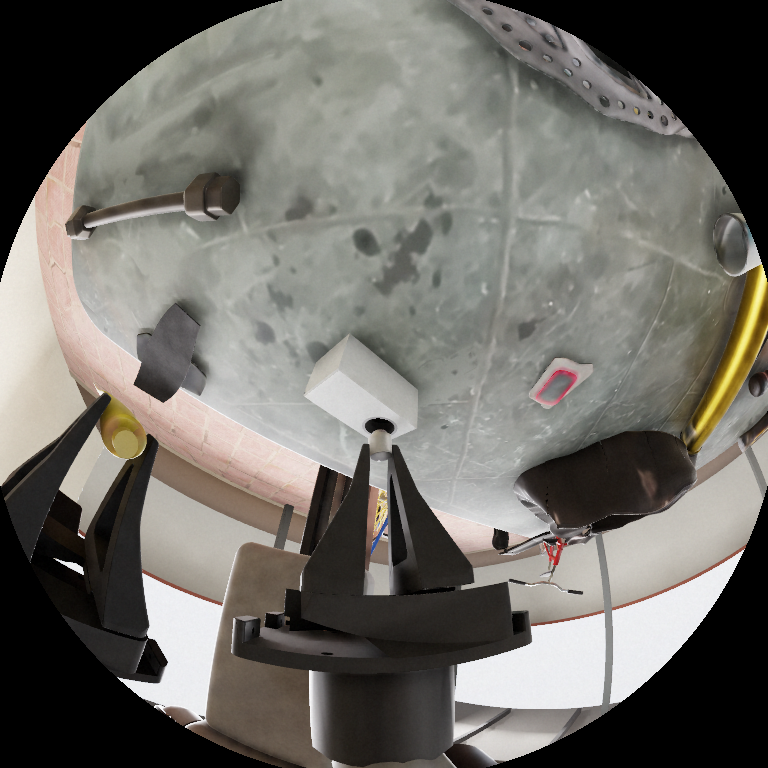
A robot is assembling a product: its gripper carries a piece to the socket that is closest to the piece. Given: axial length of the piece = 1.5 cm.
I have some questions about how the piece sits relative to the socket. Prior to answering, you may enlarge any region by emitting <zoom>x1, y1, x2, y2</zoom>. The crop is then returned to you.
<zoom>330, 390, 430, 490</zoom>
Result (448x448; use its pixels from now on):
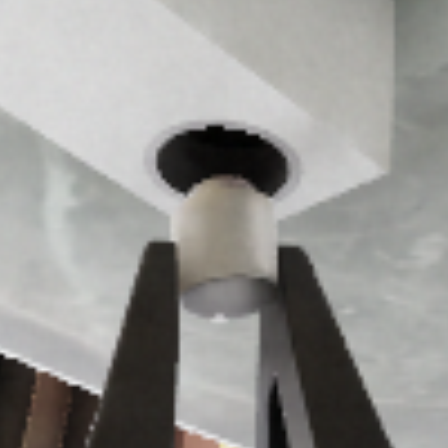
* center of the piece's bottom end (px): (220, 192)
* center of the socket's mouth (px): (222, 167)
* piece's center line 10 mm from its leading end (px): (228, 265)
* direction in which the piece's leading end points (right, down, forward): [-0.10, -0.74, 0.67]
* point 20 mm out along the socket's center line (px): (203, 311)
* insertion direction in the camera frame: [0.10, -0.71, 0.69]
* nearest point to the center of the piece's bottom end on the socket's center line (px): (218, 194)
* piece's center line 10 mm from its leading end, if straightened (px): (211, 263)
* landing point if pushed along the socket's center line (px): (224, 166)
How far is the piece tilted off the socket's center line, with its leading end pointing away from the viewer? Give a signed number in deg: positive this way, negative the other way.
-0.9
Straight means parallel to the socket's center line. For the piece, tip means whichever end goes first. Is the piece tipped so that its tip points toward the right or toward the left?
Its tip points toward the left.
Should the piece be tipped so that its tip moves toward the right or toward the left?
Its tip should move toward the right.
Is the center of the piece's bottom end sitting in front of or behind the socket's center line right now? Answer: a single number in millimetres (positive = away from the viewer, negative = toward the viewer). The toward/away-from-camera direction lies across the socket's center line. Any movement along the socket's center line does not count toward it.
-0.4
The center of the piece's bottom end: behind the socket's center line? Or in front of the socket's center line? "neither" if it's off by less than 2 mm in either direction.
neither
